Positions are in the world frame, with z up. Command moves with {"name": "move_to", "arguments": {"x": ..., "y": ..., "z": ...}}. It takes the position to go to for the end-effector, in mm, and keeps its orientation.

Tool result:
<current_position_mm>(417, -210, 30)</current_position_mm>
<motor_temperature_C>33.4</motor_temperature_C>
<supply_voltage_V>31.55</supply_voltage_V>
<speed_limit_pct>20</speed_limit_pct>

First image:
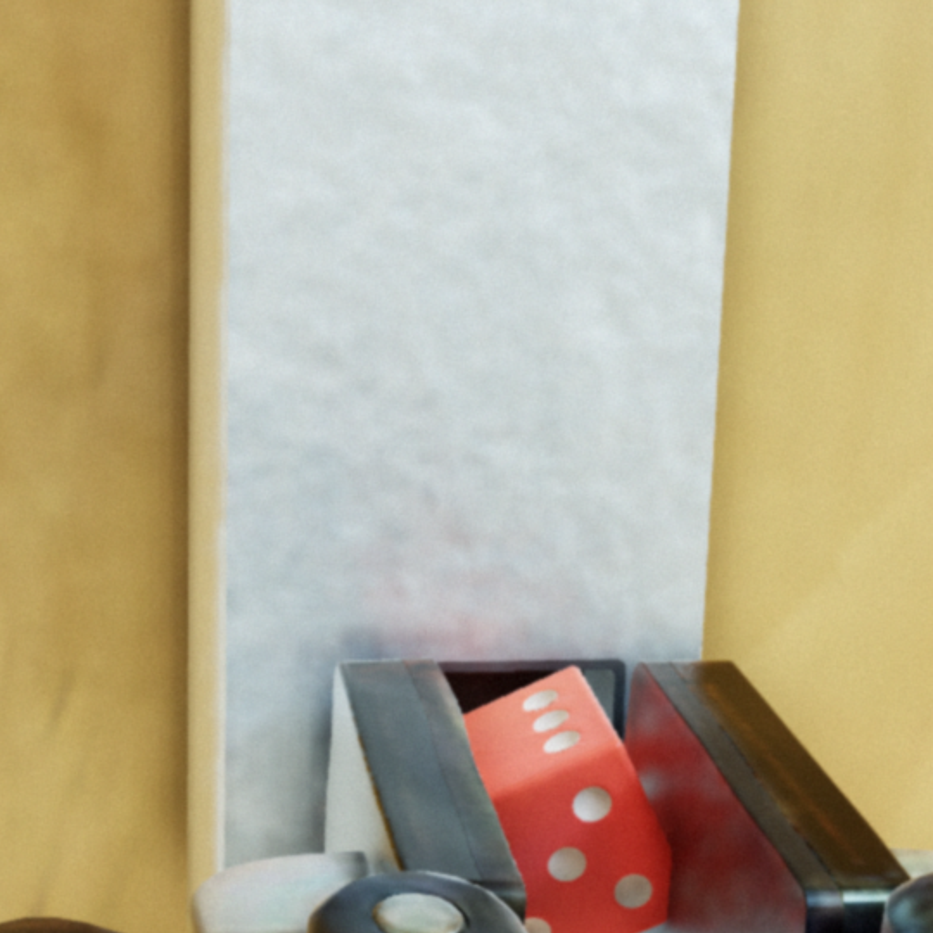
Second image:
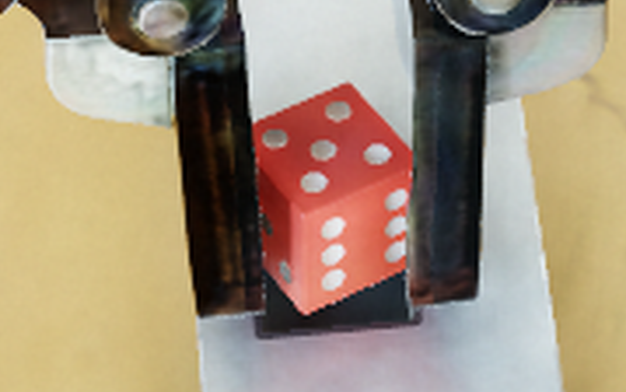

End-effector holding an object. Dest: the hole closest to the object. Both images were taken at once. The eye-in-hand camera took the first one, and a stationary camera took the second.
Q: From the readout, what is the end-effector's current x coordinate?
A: 417 mm
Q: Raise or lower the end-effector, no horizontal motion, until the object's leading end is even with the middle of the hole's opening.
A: {"name": "move_to", "arguments": {"x": 417, "y": -210, "z": 27}}
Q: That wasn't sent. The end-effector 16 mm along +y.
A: {"name": "move_to", "arguments": {"x": 417, "y": -194, "z": 30}}
